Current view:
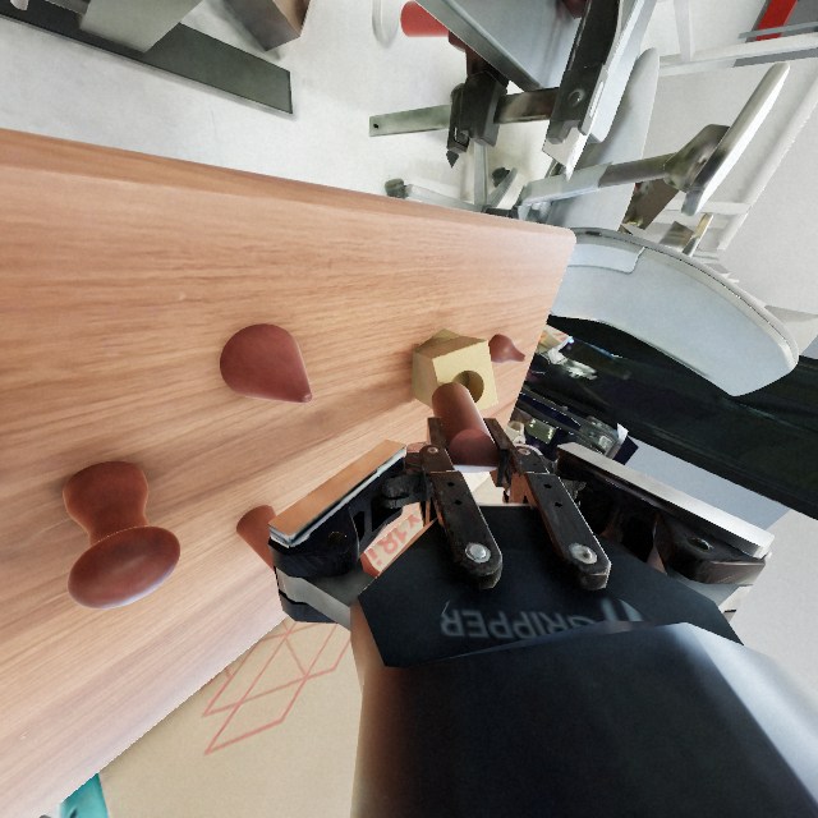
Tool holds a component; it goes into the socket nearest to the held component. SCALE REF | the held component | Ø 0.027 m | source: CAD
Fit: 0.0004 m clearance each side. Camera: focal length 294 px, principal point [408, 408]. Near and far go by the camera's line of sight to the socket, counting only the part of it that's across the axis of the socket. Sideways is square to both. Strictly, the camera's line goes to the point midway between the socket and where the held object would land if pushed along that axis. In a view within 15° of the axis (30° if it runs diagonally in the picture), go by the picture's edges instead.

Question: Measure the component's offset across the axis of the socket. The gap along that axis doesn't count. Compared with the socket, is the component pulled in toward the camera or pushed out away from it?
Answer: Pulled in
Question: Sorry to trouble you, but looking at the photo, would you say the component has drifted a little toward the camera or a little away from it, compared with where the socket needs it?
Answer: toward
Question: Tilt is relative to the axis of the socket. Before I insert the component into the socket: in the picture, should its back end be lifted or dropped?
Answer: Lifted
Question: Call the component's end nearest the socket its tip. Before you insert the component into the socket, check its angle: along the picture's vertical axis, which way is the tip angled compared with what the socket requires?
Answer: Up
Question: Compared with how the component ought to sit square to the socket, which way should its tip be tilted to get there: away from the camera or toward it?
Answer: Toward it
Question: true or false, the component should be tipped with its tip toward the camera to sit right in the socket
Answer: true
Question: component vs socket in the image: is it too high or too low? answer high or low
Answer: low
